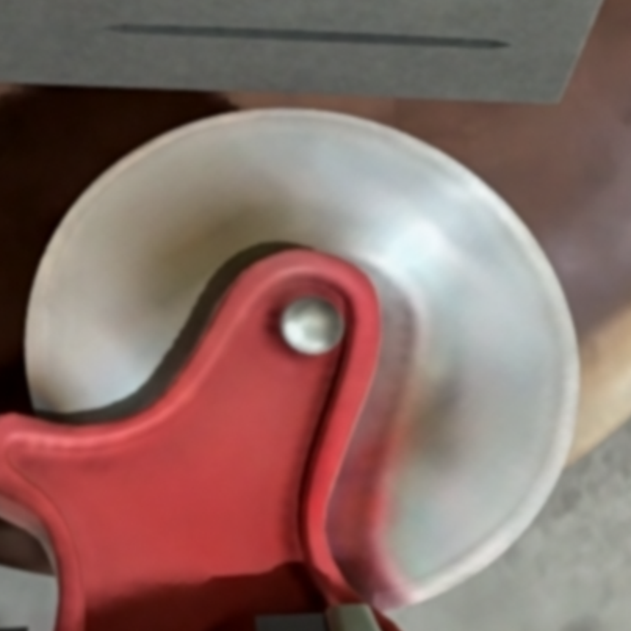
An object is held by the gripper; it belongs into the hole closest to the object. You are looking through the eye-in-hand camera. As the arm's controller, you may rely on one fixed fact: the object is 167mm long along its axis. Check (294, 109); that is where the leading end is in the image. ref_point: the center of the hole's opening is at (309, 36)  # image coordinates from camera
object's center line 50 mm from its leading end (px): (311, 444)
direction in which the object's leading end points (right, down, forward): [-0.03, -0.78, 0.63]
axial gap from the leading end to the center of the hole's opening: 1.31 cm
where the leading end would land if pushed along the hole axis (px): (290, 35)
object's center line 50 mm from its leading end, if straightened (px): (310, 446)
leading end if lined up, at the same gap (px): (313, 109)
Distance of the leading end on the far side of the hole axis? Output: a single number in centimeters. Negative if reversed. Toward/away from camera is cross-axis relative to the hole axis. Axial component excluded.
-0.03
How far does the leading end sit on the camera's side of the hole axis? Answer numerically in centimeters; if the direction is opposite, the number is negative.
0.03
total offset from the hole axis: 0.27 cm
